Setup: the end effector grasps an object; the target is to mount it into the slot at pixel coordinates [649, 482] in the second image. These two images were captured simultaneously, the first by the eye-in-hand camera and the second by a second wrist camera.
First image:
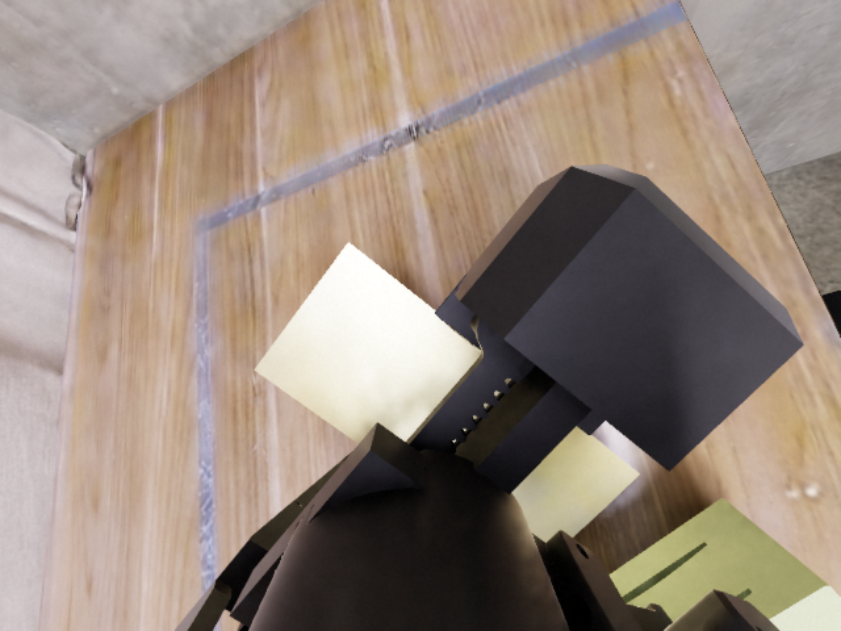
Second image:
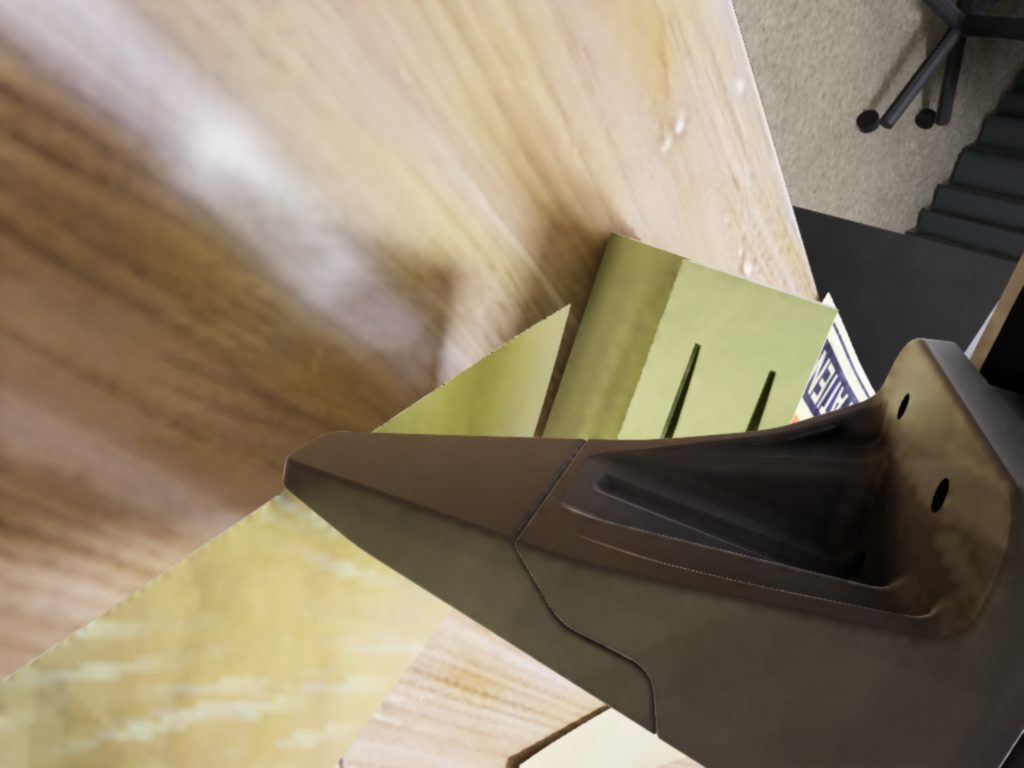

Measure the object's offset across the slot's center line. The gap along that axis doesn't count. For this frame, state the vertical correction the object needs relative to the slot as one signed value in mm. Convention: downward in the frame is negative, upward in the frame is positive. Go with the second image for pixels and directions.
-12.6 mm
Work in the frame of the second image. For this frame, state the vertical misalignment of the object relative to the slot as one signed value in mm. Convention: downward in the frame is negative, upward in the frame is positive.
+12.6 mm
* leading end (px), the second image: (532, 435)
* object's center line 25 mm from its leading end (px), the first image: (553, 499)
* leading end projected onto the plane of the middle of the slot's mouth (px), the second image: (539, 431)
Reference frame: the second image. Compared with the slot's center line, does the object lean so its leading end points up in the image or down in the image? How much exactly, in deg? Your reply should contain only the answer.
8.6° up
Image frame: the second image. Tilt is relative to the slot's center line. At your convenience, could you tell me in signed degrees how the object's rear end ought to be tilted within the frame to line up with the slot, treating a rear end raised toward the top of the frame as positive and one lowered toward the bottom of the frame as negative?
+8.6°
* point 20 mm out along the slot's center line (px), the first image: (599, 567)
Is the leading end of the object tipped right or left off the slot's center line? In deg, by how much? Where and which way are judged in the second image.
0.9° left
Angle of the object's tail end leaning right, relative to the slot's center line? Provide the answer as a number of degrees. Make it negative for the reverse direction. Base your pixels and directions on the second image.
0.9
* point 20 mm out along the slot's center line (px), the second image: (634, 501)
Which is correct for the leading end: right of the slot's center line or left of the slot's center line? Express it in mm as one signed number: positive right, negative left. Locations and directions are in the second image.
-32.7
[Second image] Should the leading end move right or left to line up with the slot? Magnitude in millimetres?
32.7 mm right
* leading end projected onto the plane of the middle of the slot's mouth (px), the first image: (594, 532)
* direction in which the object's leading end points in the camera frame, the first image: [0.78, 0.61, 0.11]
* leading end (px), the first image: (586, 524)
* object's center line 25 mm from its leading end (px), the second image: (501, 467)
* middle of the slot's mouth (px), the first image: (628, 597)
